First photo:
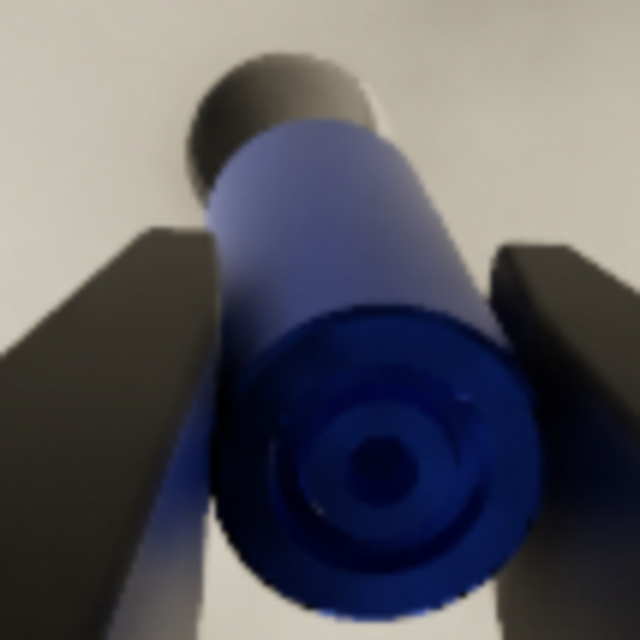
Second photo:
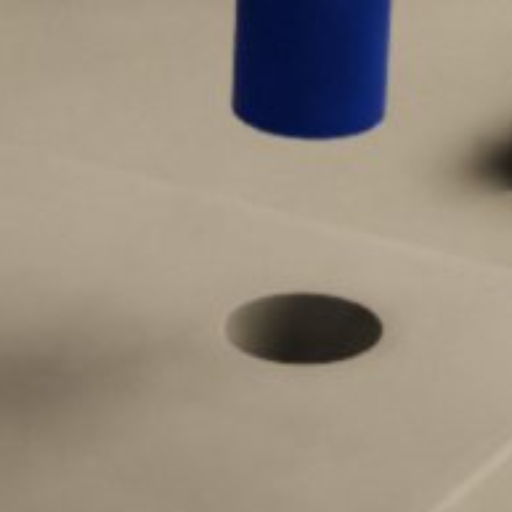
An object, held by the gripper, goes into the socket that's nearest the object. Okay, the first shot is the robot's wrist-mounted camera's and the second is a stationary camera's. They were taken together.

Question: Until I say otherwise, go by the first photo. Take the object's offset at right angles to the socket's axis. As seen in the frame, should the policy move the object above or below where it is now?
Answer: Above
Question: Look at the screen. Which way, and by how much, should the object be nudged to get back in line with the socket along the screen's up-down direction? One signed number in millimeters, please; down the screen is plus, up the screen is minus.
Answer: -2.4 mm
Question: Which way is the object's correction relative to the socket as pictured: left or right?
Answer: Left
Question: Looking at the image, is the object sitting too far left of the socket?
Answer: No
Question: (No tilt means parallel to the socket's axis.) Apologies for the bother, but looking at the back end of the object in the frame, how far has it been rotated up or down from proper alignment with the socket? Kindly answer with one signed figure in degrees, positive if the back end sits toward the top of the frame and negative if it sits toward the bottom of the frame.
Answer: -4.1°
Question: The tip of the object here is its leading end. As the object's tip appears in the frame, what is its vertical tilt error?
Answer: Tip tilted up
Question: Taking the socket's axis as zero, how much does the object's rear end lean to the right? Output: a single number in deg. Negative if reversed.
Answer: 0.4
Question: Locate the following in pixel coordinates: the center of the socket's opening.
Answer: (289, 153)
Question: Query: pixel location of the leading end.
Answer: (317, 228)
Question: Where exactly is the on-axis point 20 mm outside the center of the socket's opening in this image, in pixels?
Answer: (300, 187)
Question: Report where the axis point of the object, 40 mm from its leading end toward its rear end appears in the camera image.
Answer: (365, 412)
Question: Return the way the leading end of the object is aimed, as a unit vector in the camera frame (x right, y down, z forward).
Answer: [-0.01, -0.14, 0.99]
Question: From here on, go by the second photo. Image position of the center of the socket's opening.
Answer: (302, 327)
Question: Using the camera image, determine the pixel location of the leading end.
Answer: (308, 113)
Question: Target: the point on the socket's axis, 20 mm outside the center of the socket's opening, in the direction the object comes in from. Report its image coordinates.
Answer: (306, 156)
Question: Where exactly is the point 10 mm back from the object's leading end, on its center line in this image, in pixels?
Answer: (312, 24)
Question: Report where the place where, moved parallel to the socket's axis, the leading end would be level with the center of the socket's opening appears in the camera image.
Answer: (303, 316)
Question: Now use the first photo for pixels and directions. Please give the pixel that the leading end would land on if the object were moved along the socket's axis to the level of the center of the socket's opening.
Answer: (302, 181)
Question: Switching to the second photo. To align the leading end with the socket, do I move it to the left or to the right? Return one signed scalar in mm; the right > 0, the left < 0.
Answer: -0.1
